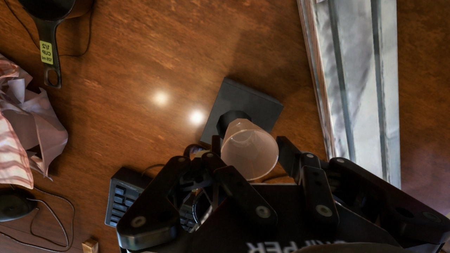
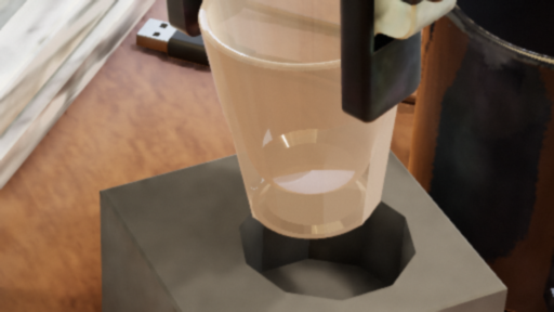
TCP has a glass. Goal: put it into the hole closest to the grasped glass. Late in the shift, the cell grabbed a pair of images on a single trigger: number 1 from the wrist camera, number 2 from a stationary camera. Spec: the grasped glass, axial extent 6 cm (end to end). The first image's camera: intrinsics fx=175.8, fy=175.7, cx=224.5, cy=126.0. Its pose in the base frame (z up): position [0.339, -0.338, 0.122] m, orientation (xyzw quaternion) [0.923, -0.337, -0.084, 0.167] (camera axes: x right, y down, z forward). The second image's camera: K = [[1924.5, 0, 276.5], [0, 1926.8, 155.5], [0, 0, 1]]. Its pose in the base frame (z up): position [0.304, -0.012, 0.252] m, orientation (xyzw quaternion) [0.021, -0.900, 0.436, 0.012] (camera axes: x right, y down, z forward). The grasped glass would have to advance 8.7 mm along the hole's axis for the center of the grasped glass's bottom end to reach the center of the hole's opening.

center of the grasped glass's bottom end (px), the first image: [240, 131]
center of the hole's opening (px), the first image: [235, 127]
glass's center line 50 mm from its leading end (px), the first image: [247, 151]
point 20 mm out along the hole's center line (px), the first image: [235, 134]
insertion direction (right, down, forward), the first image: [0.04, -0.37, 0.93]
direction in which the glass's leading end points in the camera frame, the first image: [-0.05, -0.35, 0.94]
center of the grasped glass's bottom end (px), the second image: [313, 200]
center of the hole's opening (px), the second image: [327, 239]
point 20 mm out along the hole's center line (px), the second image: [331, 181]
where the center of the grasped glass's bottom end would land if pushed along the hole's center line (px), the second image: [311, 225]
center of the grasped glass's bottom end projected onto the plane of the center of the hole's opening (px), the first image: [240, 128]
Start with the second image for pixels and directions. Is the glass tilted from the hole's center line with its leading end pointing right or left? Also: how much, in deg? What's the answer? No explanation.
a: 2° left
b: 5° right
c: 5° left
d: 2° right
b
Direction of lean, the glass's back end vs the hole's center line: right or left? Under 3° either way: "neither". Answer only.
left
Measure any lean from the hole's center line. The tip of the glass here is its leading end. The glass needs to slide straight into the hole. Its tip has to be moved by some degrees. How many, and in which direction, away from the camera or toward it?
3 degrees, away from the camera.
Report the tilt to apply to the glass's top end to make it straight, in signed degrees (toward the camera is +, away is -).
+3°
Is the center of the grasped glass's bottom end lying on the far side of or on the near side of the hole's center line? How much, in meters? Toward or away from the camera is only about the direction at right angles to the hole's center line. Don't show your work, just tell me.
far side, 0.0055 m
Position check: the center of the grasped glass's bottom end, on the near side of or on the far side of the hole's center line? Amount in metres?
far side, 0.0055 m
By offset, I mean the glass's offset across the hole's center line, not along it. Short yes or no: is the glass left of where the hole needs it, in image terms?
Yes
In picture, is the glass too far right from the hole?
No
